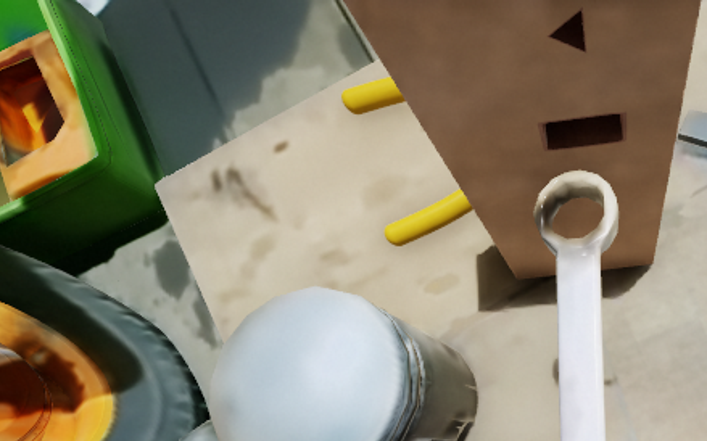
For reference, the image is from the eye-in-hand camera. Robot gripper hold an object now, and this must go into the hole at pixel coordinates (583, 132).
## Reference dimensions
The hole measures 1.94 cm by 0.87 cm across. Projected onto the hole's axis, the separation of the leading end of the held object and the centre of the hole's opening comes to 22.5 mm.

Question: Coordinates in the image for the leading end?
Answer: (576, 179)

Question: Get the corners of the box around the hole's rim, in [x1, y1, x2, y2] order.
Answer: [541, 112, 623, 150]

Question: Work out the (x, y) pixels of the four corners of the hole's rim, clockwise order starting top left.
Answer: (541, 123), (623, 112), (622, 141), (548, 150)

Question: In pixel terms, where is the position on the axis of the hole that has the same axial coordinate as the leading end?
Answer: (592, 216)

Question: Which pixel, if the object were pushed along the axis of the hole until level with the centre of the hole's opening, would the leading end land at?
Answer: (567, 83)

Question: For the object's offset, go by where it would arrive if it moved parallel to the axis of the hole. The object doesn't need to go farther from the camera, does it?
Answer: Yes, it does.

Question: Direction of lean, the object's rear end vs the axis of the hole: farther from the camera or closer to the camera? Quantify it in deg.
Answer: farther, 3.2 degrees

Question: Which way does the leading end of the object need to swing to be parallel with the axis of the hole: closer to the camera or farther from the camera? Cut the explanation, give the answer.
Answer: farther

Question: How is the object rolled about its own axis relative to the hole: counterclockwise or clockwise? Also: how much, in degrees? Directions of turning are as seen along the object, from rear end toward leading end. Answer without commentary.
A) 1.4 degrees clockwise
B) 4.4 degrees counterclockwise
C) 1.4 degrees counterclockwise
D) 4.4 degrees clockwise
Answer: B

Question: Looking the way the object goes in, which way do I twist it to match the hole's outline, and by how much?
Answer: Clockwise, 4.4°

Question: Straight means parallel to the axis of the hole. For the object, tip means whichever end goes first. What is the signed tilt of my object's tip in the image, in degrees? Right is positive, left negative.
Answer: 3.8°

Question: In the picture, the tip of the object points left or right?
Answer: right
